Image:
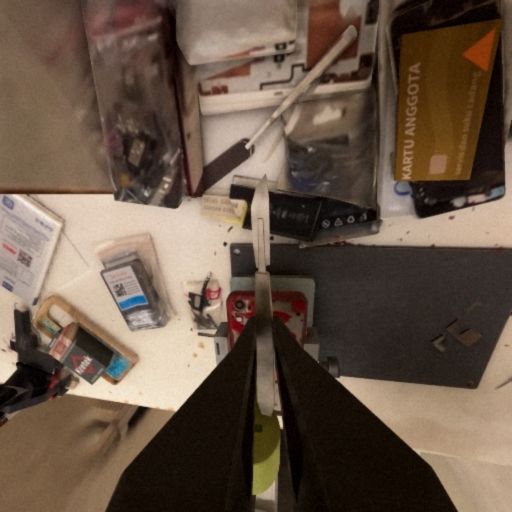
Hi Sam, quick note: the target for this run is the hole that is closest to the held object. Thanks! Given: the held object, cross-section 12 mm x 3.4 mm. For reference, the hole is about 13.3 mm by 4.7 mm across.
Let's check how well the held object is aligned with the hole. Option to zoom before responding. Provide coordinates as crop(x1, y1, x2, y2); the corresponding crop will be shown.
crop(220, 360, 320, 460)
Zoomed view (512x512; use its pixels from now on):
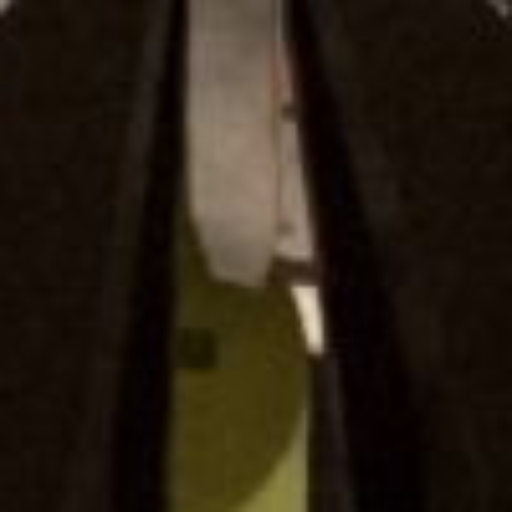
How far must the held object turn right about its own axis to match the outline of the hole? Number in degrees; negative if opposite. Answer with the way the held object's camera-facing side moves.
9
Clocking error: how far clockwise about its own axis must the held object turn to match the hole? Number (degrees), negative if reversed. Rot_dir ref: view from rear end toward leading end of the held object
-9
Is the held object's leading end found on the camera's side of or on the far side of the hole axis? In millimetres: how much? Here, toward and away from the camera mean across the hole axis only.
3.2 mm to the far side
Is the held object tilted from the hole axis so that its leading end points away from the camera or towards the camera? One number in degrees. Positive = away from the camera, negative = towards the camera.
-1
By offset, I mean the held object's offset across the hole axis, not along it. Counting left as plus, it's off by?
-9.5 mm
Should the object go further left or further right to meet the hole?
left
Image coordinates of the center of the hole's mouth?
(167, 346)
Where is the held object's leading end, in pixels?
(239, 274)
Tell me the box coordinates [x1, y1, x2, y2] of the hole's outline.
[115, 321, 219, 372]
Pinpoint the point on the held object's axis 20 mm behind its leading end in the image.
(235, 157)
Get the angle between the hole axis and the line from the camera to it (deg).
30
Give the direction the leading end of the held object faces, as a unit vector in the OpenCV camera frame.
[0.04, 0.96, 0.29]
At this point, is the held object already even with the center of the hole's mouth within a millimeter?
no
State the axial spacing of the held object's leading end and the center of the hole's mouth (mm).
8.0
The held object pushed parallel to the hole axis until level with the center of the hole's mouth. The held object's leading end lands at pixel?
(239, 316)
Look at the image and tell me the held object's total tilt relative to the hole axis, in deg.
2
